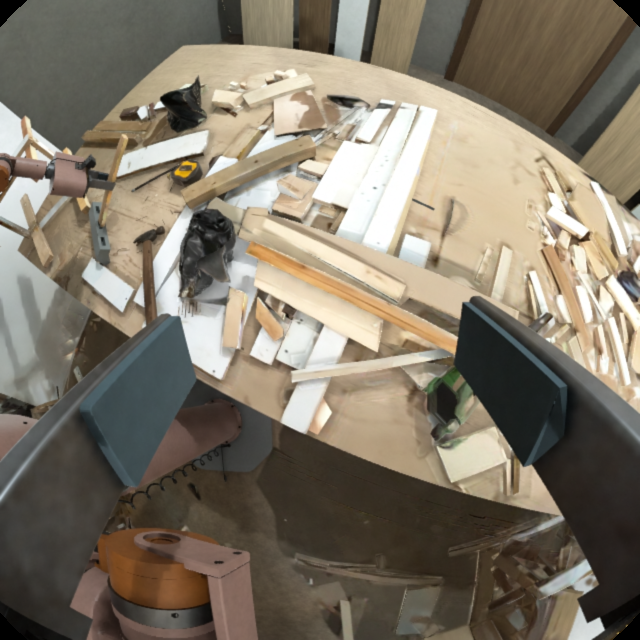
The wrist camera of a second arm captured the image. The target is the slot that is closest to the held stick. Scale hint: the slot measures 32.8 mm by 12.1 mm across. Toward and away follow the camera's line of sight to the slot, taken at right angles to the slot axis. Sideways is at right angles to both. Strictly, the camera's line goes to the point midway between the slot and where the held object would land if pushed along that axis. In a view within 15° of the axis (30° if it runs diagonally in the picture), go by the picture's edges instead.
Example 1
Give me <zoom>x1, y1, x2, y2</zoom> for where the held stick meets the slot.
<zoom>70, 160, 170, 260</zoom>
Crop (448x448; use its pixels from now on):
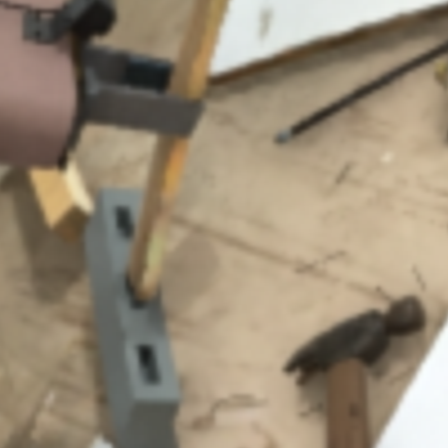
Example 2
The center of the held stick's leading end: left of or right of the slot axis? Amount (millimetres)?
Can't tell exactly from this view: somewhere between 6.0 mm left and 7.0 mm right. I'd look again from closer, or from another side.
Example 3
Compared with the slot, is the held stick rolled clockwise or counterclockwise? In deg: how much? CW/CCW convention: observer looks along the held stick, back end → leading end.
Hard to tell from this view: somewhere between 14° clockwise and 16° counterclockwise. I'd look again from closer, or from another side.
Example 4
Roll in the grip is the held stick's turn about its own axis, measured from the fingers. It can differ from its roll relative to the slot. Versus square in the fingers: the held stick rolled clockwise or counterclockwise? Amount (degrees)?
Unclear from this view: somewhere between 16° clockwise and 15° counterclockwise. I'd look again from closer, or from another side.
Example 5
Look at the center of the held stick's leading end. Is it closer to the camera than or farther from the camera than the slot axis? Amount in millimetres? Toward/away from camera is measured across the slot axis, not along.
Hard to tell from this view: somewhere between 3.0 mm closer and 15.0 mm farther. A closer look or another angle would help.
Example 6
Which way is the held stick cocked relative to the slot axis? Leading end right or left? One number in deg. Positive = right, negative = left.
8
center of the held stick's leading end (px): [140, 284]
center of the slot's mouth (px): [135, 290]
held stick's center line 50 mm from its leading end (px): [153, 219]
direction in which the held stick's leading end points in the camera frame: [-0.59, 0.58, 0.57]
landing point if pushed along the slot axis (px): [137, 291]
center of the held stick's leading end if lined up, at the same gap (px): [137, 284]
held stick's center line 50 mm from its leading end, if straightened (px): [163, 224]
